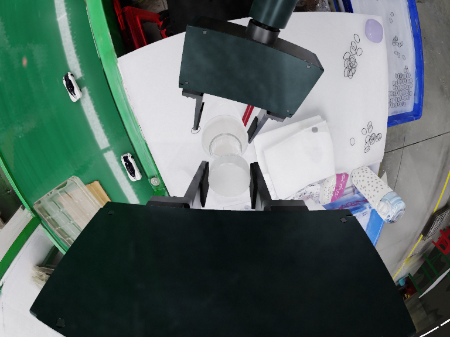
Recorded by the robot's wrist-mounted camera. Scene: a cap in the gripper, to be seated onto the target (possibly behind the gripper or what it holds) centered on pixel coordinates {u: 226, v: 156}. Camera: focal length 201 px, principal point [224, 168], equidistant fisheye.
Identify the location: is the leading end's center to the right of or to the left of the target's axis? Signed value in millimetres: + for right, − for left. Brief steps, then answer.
Leading end at [229, 170], target at [226, 156]
Gap along the axis ≈ 30.9 mm
Pushed straight on, it lands at [228, 156]
Its miss has a component of 1.9 px right
Scale that way ≈ 0.91 px/mm
Offset = 1.9 / 0.91 = 2.1 mm
So: 2.1
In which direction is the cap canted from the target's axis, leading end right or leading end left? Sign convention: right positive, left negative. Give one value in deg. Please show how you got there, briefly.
Leading end at [229, 170]
10 mm back along its center line: [229, 176]
If it were straight, that would be at [230, 175]
The difference has a component of 0.9 px left
At about 1.08 px/mm, that's 0.9 / 1.08 = 0.8 mm
Its tail end leans asin(0.8 / 10) = 5° that way, so its leading end points right
So: 5
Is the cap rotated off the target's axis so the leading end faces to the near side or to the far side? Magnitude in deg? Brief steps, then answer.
If it were straight, the cap would be seen about 30° from end-on
It's seen about 33° from end-on
Its tail end leans 33 - 30 = 3° to the far side, so its leading end points to the near side
So: near side, 3°
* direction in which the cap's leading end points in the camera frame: [0.05, -0.54, 0.84]
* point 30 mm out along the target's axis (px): [227, 170]
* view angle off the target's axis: 26°
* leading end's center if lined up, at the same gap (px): [227, 170]
